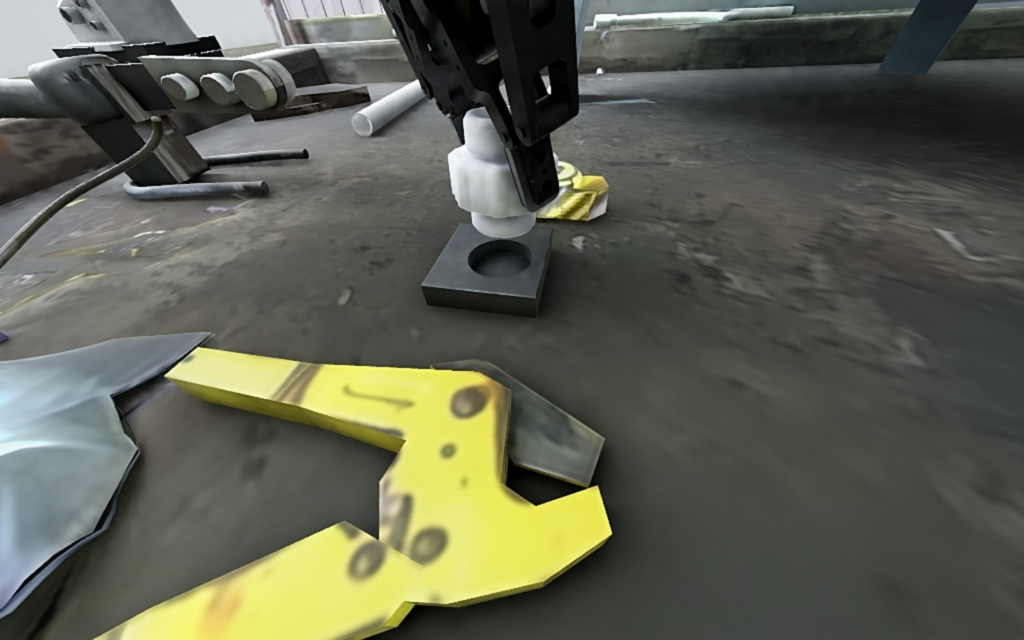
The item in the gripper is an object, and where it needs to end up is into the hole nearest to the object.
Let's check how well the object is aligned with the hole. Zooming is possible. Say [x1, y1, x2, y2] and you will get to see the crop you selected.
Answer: [380, 70, 580, 270]
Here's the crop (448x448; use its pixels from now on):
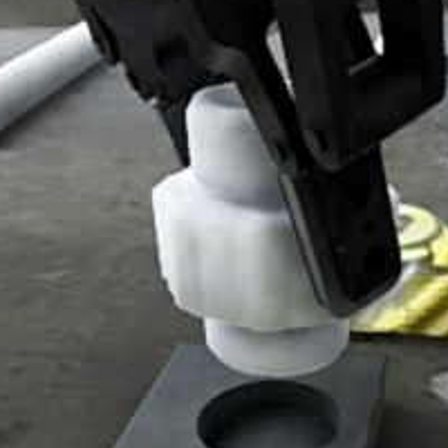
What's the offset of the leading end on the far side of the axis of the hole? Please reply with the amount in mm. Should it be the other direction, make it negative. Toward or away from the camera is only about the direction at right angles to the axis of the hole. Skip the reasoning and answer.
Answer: 14.3
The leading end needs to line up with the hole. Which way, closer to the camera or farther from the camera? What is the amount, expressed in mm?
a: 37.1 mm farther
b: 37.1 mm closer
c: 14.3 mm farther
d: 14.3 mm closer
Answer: d
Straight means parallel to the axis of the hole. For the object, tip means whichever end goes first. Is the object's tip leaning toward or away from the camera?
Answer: It's leaning toward the camera.
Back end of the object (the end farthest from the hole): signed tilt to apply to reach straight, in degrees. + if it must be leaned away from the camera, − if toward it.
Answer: -2°
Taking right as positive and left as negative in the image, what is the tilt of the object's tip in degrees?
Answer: -3°
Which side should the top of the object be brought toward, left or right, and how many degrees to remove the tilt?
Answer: Left, 3°
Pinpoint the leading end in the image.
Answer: (277, 345)
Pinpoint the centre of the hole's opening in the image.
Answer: (268, 419)
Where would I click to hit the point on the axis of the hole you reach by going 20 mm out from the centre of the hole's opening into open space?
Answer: (263, 361)
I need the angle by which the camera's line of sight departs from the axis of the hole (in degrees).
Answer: 56°
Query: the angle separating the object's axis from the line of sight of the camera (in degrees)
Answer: 64°
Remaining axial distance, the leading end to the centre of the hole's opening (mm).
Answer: 17.0 mm
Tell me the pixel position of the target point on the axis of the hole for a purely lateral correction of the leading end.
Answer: (264, 370)
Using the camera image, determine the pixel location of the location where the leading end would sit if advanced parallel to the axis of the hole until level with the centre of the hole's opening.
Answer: (280, 393)
